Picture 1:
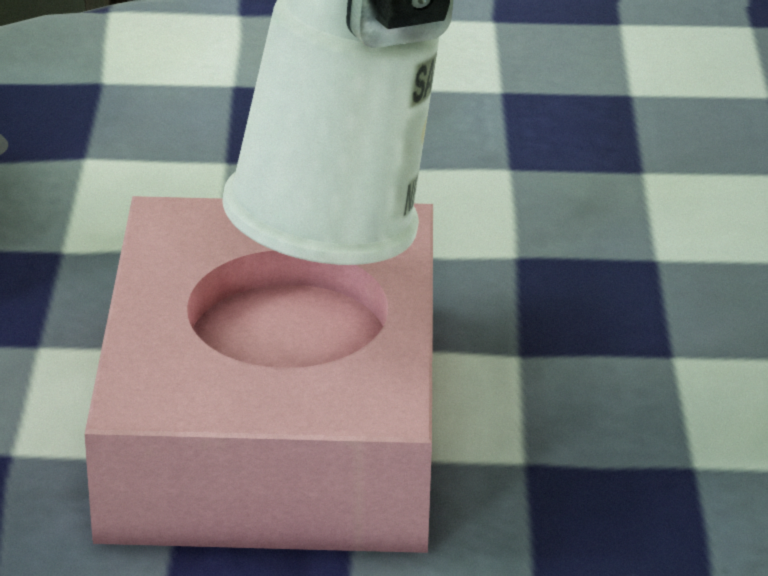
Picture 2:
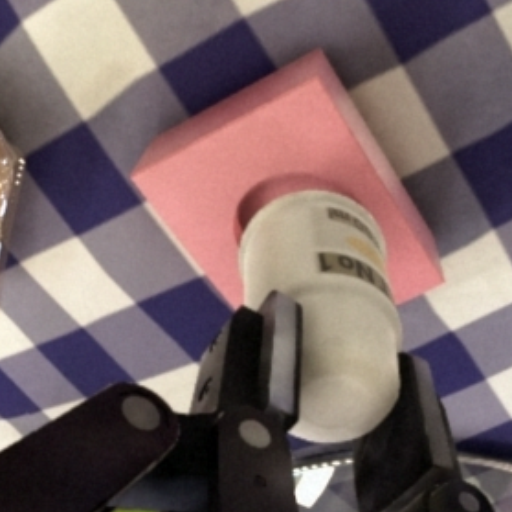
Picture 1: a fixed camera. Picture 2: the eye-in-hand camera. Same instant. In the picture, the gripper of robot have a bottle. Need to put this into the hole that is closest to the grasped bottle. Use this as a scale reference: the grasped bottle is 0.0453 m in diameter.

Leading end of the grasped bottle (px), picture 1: [319, 216]
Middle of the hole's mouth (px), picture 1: [287, 306]
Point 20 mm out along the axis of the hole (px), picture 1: [287, 236]
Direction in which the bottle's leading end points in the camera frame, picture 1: [-0.18, 0.86, 0.48]
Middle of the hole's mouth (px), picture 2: [300, 230]
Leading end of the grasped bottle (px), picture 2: [312, 257]
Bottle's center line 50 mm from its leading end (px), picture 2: [324, 347]
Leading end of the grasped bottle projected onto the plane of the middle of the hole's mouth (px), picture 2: [314, 216]
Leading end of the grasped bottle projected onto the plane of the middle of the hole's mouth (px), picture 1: [319, 300]

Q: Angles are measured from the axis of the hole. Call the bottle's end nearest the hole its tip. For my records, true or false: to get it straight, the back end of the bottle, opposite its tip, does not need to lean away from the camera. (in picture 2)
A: False

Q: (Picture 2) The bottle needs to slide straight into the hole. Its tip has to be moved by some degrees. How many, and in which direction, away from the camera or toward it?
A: 11 degrees, toward the camera.

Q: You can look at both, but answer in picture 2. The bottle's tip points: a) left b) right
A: a

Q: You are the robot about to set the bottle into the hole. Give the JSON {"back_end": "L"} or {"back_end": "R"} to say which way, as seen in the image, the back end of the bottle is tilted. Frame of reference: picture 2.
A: {"back_end": "R"}

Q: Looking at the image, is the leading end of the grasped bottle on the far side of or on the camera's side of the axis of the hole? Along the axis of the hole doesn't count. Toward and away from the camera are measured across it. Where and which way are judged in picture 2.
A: Camera's side

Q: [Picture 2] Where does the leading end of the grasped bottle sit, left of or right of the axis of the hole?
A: Right

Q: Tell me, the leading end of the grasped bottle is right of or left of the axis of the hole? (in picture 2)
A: Right
